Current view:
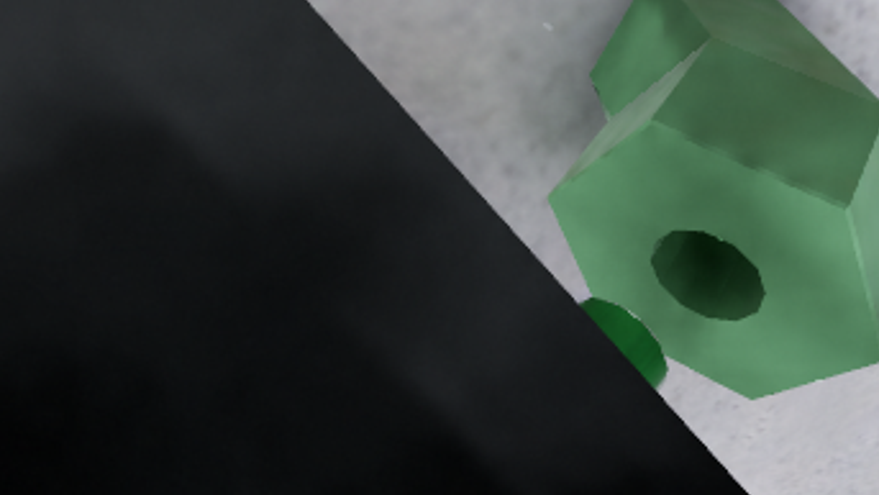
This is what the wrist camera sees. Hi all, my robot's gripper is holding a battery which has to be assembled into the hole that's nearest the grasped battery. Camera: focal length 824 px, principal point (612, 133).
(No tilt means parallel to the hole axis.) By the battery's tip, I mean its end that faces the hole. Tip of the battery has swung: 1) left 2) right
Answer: 2
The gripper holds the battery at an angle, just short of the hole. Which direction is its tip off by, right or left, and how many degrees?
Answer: Right, 10 degrees
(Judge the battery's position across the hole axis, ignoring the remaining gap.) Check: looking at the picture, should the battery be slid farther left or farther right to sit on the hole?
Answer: Farther right
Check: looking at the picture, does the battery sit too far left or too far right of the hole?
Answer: Too far left
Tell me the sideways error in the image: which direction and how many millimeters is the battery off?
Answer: Left, 6.1 mm
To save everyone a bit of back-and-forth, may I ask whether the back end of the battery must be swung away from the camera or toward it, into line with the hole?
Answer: Toward
